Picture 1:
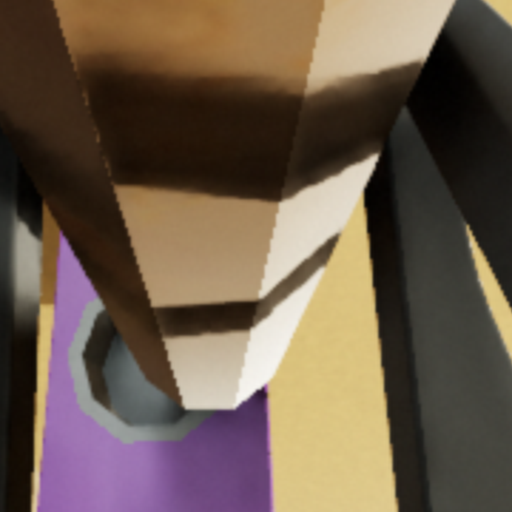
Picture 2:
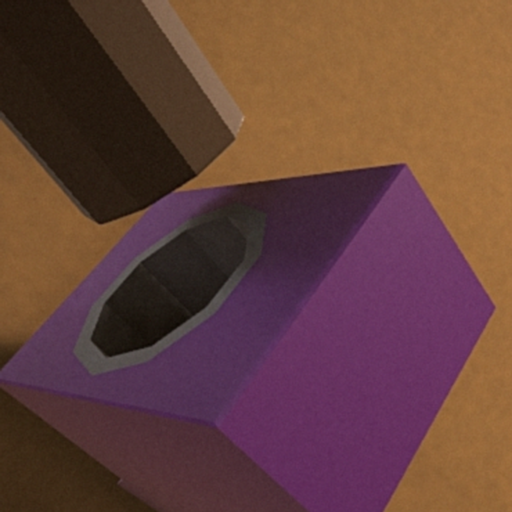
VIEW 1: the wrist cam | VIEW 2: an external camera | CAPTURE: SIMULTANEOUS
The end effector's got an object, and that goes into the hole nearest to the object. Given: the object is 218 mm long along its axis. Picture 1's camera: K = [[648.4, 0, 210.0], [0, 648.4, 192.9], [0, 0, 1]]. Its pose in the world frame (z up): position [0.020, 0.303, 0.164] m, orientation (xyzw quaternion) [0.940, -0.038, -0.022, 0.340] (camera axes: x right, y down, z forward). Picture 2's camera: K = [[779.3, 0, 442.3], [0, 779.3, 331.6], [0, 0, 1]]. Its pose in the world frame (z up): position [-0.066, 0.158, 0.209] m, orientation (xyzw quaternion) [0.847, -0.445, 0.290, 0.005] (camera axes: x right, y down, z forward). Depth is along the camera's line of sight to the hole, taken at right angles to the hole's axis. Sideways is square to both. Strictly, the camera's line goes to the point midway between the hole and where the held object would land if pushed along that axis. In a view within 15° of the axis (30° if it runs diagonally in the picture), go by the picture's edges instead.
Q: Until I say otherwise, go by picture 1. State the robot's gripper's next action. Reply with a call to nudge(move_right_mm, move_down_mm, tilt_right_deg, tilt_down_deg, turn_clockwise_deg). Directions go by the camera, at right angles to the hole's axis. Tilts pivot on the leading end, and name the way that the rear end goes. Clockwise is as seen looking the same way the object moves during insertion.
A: nudge(-16.2, 1.2, -5, 1, 0)
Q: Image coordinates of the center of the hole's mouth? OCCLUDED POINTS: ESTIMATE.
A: (152, 353)
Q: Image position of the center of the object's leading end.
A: (208, 335)
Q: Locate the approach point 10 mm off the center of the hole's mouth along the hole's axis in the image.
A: (145, 345)
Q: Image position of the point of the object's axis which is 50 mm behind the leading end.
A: (206, 269)
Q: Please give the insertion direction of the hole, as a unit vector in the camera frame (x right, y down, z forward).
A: [0.08, 0.41, 0.91]
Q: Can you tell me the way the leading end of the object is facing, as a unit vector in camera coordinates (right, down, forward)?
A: [0.00, 0.42, 0.91]
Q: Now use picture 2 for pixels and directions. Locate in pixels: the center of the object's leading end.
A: (166, 168)
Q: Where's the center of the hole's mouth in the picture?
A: (170, 282)
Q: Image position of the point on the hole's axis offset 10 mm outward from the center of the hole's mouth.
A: (134, 245)
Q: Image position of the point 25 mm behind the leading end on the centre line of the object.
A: (77, 49)
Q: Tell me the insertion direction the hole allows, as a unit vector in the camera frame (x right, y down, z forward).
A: [0.46, 0.65, 0.60]
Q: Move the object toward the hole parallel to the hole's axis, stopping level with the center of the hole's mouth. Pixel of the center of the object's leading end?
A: (215, 225)
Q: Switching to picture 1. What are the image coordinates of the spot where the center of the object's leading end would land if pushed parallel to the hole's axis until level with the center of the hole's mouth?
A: (213, 347)
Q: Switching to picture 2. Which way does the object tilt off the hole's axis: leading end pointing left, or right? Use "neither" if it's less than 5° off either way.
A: neither
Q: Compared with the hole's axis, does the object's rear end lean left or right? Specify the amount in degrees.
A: right, 4°
